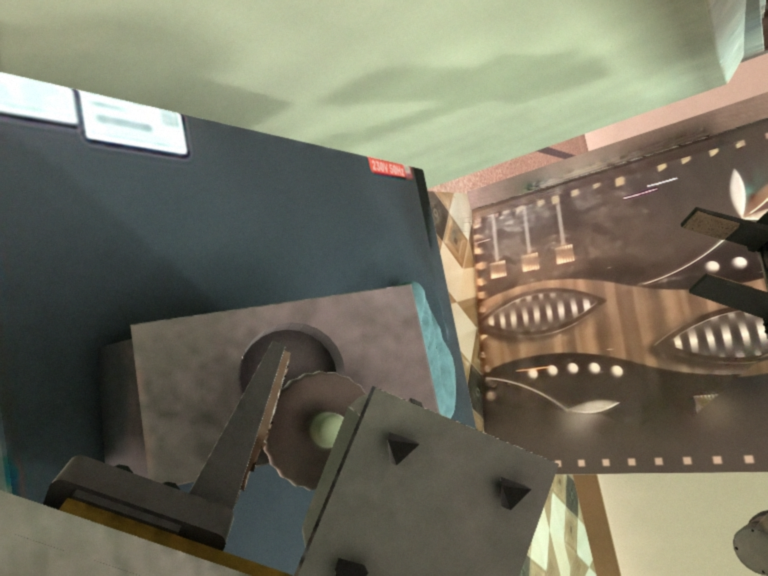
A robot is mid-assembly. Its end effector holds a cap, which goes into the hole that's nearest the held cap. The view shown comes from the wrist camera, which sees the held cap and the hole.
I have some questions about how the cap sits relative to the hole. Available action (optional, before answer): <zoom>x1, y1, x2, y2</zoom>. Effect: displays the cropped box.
<zoom>160, 176, 560, 576</zoom>
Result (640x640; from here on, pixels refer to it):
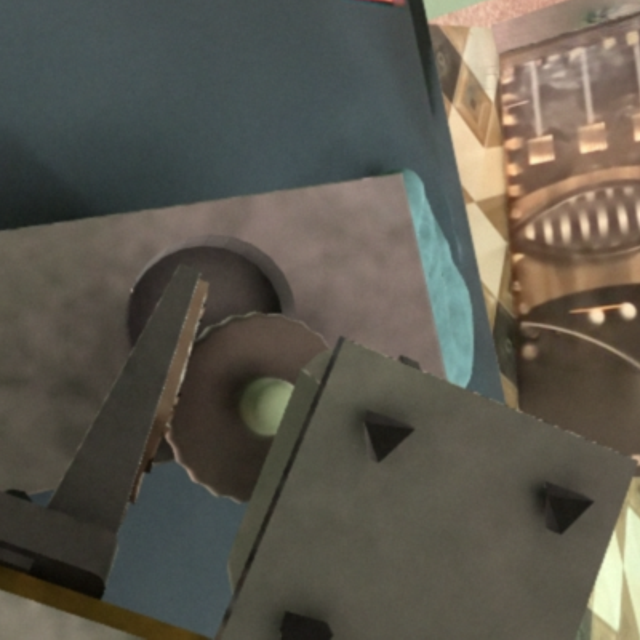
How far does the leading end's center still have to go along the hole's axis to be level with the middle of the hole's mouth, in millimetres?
Hard to tell from nearly end-on: about 4 to 25 mm. A side view would settle it.
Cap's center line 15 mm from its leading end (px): [268, 406]
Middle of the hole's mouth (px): [213, 317]
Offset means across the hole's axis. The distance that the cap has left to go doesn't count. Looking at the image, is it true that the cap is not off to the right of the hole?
No
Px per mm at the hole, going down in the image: 4.7
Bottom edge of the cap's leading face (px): [251, 501]
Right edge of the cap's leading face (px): [342, 405]
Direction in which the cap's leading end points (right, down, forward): [-0.28, 0.23, 0.93]
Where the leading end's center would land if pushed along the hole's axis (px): [242, 405]
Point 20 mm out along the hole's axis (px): [225, 308]
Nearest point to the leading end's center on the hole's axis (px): [222, 310]
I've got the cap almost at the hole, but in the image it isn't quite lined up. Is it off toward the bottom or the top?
bottom
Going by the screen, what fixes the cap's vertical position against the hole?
Bring it higher
